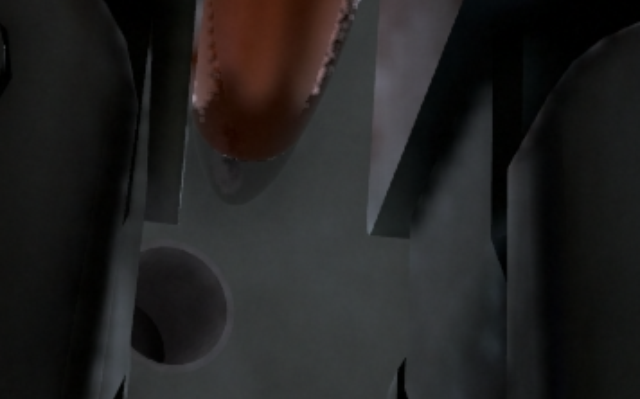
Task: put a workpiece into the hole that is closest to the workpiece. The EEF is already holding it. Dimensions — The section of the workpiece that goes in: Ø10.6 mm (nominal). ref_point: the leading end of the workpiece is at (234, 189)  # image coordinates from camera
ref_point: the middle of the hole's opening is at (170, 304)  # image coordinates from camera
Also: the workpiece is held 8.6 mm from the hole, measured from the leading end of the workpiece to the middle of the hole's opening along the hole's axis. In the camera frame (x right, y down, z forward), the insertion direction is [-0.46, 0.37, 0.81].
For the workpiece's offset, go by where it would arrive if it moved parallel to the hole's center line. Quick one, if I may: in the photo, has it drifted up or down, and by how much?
Up, 9 mm

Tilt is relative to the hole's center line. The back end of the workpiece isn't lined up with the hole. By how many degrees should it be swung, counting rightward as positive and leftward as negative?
+18.6°

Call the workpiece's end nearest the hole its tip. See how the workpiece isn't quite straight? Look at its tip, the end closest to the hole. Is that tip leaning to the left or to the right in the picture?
Right

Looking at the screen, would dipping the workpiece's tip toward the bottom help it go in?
No

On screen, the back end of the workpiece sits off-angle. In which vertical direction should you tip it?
Down

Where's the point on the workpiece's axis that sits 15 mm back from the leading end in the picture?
(250, 110)

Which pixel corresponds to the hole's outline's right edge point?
(227, 313)

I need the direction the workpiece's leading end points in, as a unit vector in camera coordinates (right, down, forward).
[-0.15, 0.46, 0.88]

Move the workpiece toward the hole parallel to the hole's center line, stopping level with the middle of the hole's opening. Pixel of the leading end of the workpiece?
(200, 219)
